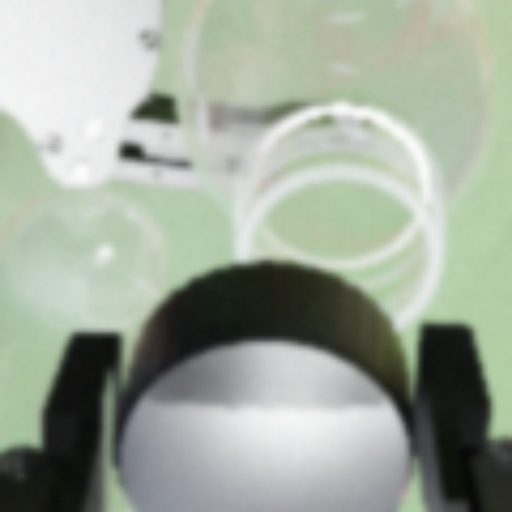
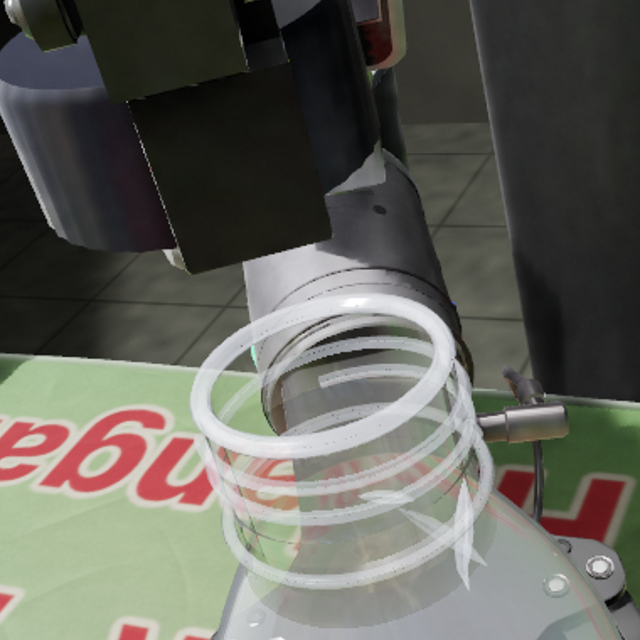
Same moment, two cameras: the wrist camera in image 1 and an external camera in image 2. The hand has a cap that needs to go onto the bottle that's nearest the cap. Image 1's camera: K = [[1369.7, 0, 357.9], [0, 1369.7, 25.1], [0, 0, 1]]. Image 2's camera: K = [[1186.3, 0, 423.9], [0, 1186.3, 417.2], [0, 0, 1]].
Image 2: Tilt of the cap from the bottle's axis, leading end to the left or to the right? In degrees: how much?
1° right
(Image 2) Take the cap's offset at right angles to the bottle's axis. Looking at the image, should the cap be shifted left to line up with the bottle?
No
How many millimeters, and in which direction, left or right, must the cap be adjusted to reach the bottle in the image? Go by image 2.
5.2 mm, right
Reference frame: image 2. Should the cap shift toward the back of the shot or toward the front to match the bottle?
Toward the front
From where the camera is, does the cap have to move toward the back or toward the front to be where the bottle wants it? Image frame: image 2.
front
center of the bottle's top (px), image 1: (339,262)
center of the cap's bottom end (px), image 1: (269,380)
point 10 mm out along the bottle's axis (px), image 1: (340,296)
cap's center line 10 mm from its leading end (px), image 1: (267,425)
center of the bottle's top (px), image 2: (319,361)
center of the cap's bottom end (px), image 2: (213,164)
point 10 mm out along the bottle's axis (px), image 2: (299,292)
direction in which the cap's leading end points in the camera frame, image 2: [0.20, 0.78, 0.59]
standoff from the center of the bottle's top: 23.9 mm
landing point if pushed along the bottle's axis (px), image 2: (267,333)
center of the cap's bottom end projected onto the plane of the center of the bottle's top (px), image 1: (274,290)
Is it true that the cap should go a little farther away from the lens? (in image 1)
No
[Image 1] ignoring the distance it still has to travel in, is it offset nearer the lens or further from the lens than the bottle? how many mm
further from the lens, 5.4 mm
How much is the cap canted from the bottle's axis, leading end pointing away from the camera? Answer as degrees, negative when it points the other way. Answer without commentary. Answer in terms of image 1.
-1
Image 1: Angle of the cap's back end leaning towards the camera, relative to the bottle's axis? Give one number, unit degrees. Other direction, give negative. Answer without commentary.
-1
